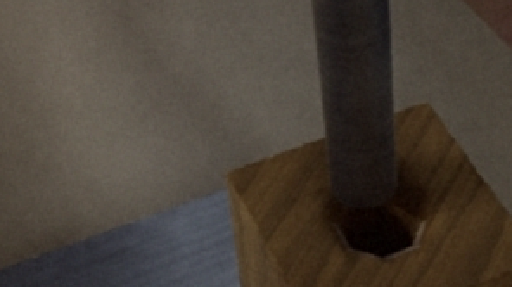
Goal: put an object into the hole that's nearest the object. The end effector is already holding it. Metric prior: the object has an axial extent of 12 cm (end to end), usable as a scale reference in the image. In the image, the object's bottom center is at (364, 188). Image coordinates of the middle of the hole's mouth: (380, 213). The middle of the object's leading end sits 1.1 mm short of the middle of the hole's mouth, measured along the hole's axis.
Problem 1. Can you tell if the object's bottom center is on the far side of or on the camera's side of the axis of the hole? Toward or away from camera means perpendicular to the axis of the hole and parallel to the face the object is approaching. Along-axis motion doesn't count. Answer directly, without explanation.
far side

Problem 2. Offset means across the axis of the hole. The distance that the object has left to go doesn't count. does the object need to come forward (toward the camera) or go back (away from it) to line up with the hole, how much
forward, 3.2 mm

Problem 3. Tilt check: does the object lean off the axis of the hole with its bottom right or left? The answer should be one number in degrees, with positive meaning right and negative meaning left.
4.5

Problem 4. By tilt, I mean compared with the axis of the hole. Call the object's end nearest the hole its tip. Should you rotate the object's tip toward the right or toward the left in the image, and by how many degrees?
Toward the left, 4.5°
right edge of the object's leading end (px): (397, 188)

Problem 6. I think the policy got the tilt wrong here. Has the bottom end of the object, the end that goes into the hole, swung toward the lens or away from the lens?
toward
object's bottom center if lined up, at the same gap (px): (380, 208)
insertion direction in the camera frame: [-0.04, 0.55, 0.83]
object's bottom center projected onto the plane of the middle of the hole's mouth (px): (363, 193)
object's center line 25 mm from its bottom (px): (351, 22)
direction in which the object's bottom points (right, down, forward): [0.04, 0.64, 0.77]
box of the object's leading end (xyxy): [331, 165, 397, 212]
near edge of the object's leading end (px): (362, 212)
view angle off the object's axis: 46.3°
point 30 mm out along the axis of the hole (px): (389, 32)
